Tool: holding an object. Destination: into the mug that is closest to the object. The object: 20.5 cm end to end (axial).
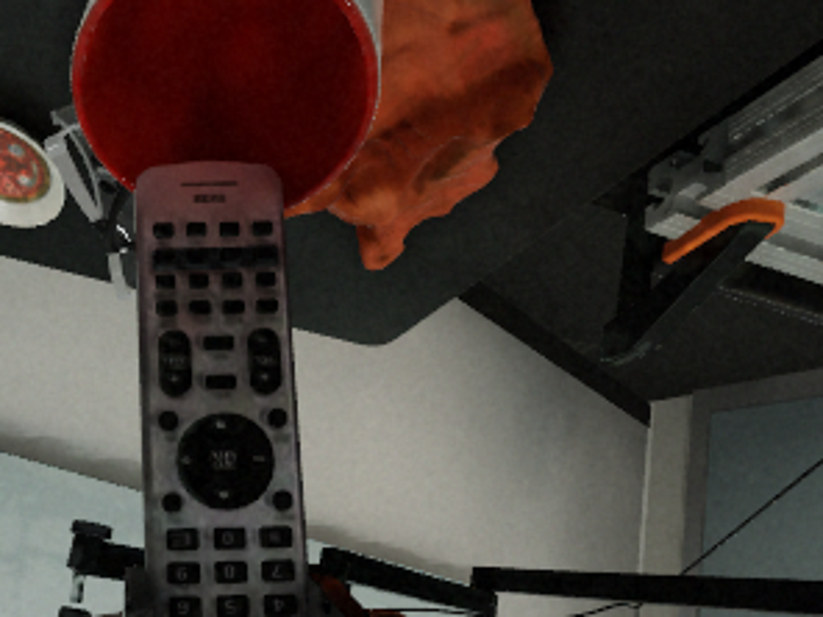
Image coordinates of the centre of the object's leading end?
[203, 174]
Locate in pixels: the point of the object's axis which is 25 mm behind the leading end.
[206, 243]
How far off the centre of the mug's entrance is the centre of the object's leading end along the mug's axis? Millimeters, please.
3 mm
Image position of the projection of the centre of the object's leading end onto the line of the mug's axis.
[215, 127]
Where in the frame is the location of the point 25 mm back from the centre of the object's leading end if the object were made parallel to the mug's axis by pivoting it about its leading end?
[190, 243]
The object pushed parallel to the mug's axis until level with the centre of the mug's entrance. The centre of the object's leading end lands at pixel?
[204, 167]
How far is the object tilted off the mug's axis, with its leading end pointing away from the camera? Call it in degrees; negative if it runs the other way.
2
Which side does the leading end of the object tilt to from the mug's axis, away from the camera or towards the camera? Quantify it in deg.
2° away
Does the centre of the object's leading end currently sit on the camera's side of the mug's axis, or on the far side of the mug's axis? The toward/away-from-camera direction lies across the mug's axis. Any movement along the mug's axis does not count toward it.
far side
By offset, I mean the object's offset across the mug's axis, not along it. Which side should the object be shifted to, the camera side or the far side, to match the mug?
The camera side, 19 mm.
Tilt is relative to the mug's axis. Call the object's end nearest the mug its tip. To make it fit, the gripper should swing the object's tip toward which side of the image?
Right
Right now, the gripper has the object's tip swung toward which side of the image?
Left
